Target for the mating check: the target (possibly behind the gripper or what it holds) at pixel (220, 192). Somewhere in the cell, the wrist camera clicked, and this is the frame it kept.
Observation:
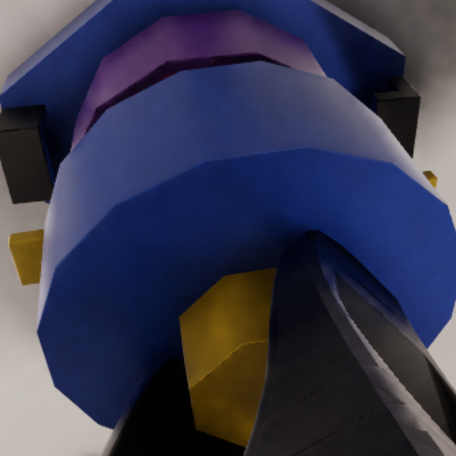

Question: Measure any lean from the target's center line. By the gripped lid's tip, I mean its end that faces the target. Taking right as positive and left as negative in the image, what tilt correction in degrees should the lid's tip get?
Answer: 4°
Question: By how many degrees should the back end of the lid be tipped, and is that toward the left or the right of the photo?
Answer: 4°, toward the left.
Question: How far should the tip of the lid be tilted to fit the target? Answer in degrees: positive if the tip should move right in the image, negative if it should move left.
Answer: +4°
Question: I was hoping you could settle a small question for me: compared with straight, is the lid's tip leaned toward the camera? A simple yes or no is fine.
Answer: Yes
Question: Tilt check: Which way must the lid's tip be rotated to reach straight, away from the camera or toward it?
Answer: The tip must be rotated 3° away from the camera.
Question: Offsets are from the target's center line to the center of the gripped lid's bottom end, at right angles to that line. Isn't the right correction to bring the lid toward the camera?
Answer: Yes
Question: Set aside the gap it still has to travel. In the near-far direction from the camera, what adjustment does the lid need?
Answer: Move it nearer the camera.
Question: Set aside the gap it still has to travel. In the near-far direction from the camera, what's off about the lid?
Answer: It's too far from the camera.
